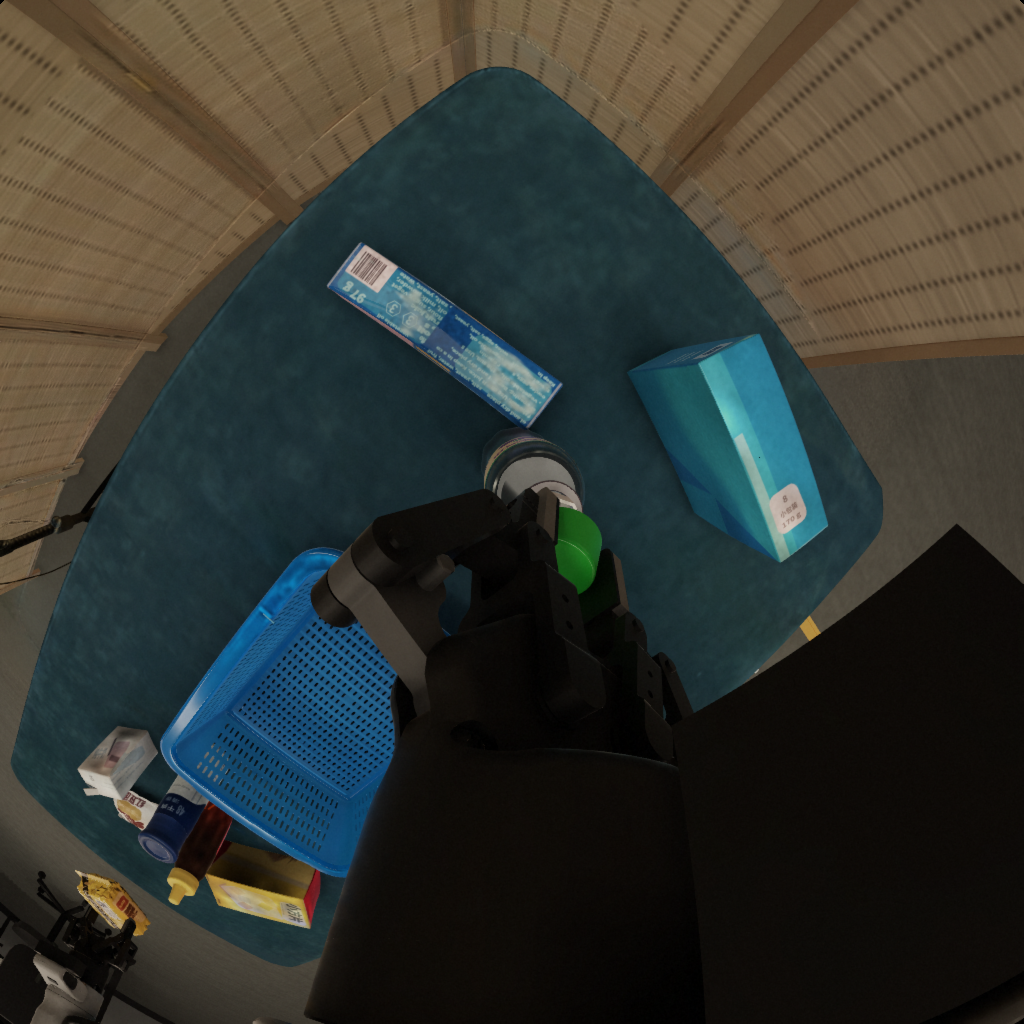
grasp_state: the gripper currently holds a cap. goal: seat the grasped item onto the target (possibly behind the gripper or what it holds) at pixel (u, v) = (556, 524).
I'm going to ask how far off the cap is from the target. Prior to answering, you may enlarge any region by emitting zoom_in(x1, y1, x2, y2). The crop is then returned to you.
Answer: zoom_in(460, 420, 610, 570)
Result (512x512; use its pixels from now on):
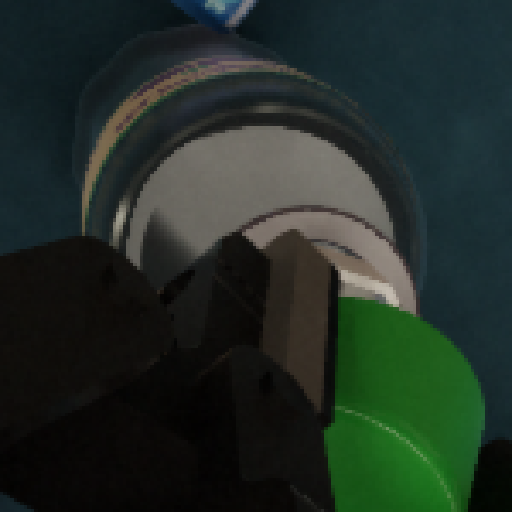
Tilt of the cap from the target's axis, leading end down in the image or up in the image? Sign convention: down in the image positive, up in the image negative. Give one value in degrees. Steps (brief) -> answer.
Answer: Leading end at (354, 404)
10 mm back along its center line: (337, 459)
If it were straight, that would be at (369, 429)
The difference has a component of 32.5 px down in the image
At about 8.55 px/mm, that's 32.5 / 8.55 = 3.8 mm
Its back end leans asin(3.8 / 10) = 22° that way, so its leading end points up in the image
Answer: -22
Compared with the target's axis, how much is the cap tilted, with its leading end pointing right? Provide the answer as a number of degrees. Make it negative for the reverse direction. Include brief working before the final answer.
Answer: Leading end at (354, 404)
10 mm back along its center line: (337, 459)
If it were straight, that would be at (369, 429)
The difference has a component of 28.9 px left
At about 8.81 px/mm, that's 28.9 / 8.81 = 3.3 mm
Its back end leans asin(3.3 / 10) = 19° that way, so its leading end points right
Answer: 19
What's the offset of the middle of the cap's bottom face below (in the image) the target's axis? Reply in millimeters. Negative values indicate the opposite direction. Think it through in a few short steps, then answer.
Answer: Leading end at (354, 404), target at (328, 355)
Gap along the axis ≈ 32.1 mm
Pushed straight on, it lands at (313, 338)
Its miss has a component of 17.2 px up in the image
Scale that way ≈ 7.18 px/mm
Offset = 17.2 / 7.18 = 2.4 mm
Answer: -2.4
